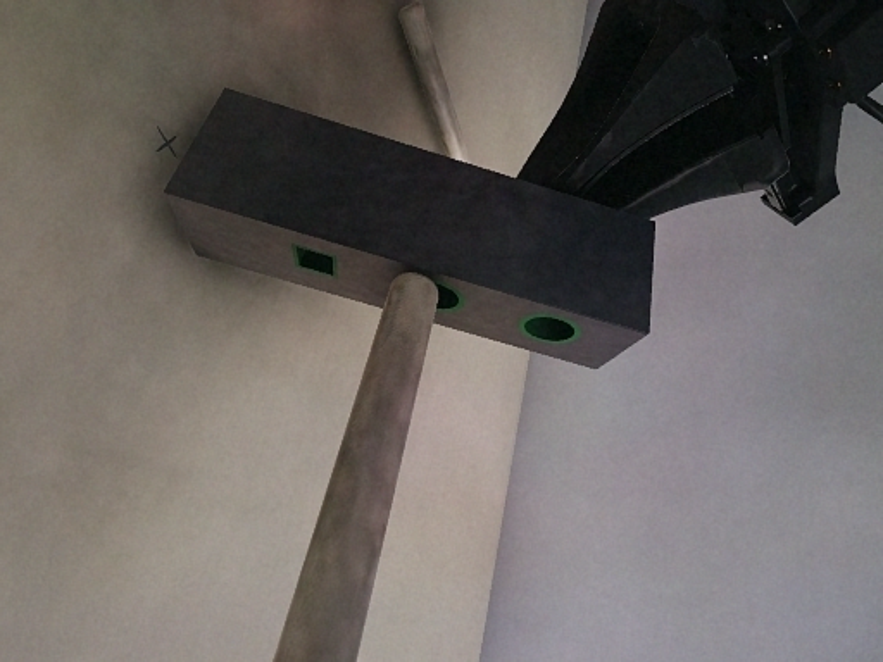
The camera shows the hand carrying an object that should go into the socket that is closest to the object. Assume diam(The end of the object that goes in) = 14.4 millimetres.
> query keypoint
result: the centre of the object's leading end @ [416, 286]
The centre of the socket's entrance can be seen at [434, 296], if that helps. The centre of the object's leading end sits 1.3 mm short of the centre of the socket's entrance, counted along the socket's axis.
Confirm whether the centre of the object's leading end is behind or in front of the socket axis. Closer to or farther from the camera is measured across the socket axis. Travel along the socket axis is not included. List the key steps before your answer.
Leading end at [416, 286], socket at [434, 296]
Gap along the axis ≈ 1.3 mm
Pushed straight in, it lands at [417, 282]
Its miss has a component of 8.4 px toward the viewer
Scale that way ≈ 1.6 px/mm
Offset = 8.4 / 1.6 = 5.2 mm
Final answer: In front
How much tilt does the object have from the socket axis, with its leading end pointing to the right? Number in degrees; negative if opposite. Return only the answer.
-1
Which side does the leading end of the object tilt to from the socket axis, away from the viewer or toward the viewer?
Away
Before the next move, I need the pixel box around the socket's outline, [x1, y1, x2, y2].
[409, 282, 458, 308]
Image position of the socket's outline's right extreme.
[458, 302]
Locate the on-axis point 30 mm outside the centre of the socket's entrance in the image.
[409, 387]
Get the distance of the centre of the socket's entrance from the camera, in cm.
15.3 cm
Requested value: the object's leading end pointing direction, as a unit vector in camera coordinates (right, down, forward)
[0.16, -0.77, 0.62]
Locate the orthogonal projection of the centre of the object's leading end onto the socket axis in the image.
[433, 299]
